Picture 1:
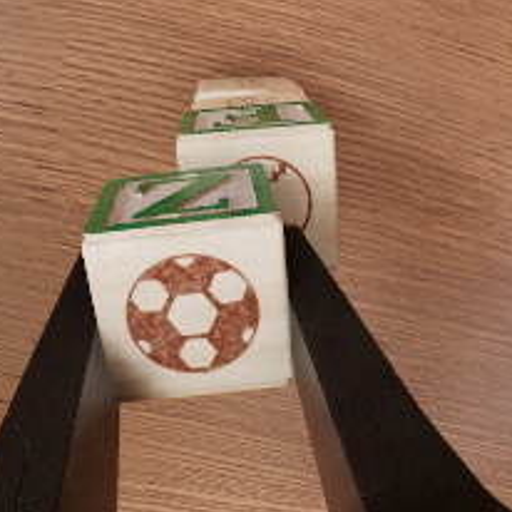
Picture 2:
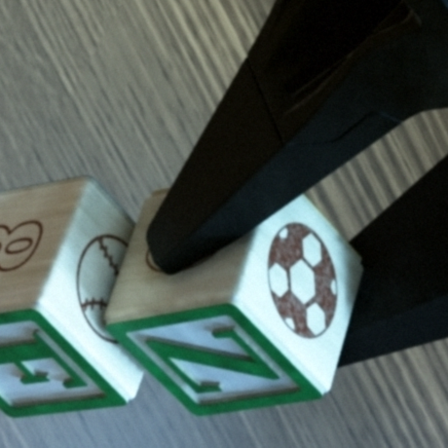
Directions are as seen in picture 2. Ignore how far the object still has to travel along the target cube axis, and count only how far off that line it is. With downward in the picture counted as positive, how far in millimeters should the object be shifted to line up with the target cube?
-4.4 mm
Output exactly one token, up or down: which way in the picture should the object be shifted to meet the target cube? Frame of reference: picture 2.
up
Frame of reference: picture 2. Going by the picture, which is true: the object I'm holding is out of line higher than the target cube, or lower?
lower
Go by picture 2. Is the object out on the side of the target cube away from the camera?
Yes
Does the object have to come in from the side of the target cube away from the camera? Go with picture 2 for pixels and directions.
Yes
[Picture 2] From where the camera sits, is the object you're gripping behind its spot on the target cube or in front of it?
Behind
